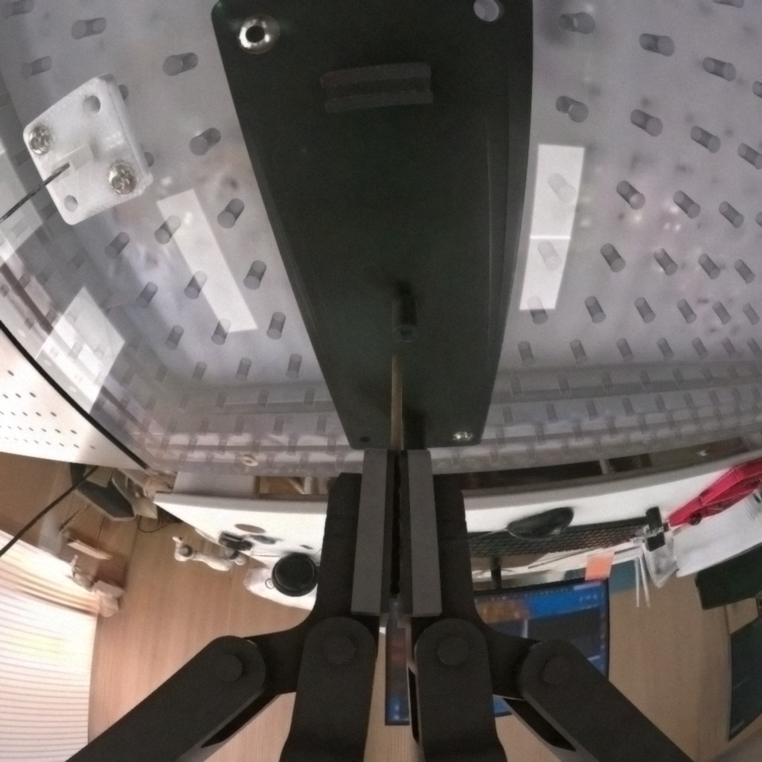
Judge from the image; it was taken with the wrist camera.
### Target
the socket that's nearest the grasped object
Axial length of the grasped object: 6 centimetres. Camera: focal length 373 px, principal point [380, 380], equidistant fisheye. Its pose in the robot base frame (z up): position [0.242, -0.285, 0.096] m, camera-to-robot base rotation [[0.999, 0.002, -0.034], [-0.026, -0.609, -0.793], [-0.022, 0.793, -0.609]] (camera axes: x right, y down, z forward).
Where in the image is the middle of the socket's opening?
[405, 334]
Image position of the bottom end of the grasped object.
[397, 356]
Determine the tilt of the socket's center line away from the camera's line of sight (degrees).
45
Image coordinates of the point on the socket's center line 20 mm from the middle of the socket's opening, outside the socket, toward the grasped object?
[407, 389]
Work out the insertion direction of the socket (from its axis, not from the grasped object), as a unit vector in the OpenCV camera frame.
[0.02, -0.79, 0.61]
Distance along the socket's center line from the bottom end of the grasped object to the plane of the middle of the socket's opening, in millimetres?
12.1 mm
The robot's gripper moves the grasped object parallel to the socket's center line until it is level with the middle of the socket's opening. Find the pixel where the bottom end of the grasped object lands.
[396, 325]
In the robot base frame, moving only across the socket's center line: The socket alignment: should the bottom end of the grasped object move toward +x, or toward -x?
+x
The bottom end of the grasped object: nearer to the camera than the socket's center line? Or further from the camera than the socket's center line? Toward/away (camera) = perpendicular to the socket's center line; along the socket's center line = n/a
Nearer
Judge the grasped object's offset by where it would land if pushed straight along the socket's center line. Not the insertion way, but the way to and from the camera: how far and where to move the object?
4.0 mm farther from the camera
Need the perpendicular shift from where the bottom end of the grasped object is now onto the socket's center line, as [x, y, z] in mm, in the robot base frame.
[2.6, -3.9, 0.0]
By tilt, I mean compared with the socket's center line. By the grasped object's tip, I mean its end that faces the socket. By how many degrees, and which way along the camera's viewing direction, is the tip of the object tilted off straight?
5° toward the camera
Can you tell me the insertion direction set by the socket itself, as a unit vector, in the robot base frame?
[0.00, 0.00, -1.00]
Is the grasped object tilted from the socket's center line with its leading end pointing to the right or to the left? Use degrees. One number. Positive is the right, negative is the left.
1
